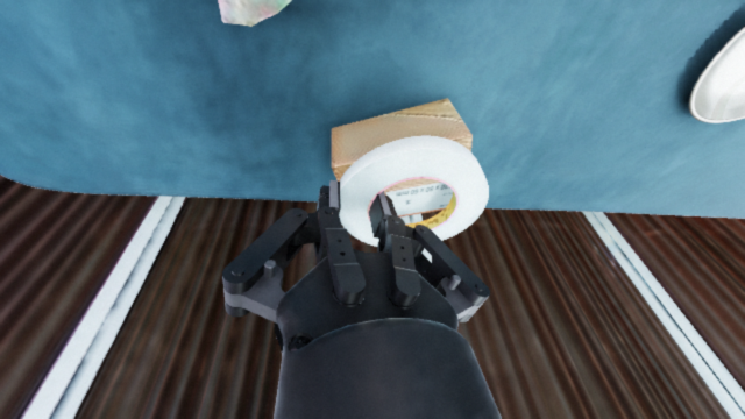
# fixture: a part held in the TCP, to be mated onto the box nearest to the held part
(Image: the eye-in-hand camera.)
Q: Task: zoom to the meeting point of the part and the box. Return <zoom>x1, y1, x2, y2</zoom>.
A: <zoom>240, 30, 520, 310</zoom>
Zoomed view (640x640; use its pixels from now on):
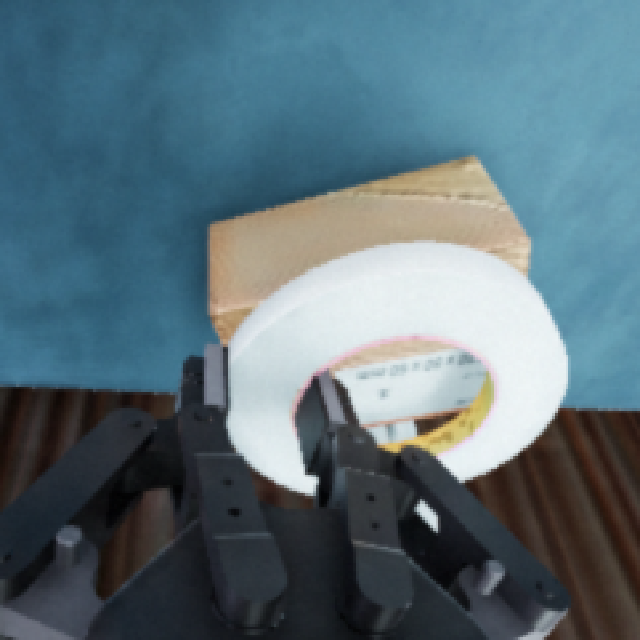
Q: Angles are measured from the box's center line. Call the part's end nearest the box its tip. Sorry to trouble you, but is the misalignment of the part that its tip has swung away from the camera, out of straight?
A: No
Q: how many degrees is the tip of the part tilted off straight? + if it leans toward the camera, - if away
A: +2°
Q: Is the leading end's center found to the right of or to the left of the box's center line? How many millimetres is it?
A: 1 mm right
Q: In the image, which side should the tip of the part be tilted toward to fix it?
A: Left
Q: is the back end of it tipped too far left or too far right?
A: left
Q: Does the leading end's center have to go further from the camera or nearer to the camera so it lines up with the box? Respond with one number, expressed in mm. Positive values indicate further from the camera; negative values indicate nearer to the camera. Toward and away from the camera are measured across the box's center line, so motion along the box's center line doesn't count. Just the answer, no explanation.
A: 6
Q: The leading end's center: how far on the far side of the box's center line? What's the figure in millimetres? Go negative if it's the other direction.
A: -6
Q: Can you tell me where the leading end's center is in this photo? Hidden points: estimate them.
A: [387, 386]
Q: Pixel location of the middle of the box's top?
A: [378, 363]
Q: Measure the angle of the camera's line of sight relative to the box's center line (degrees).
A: 47
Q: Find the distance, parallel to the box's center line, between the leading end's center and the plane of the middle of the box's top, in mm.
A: 18 mm
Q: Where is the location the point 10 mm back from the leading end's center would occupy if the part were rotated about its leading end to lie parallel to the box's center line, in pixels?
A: [391, 407]
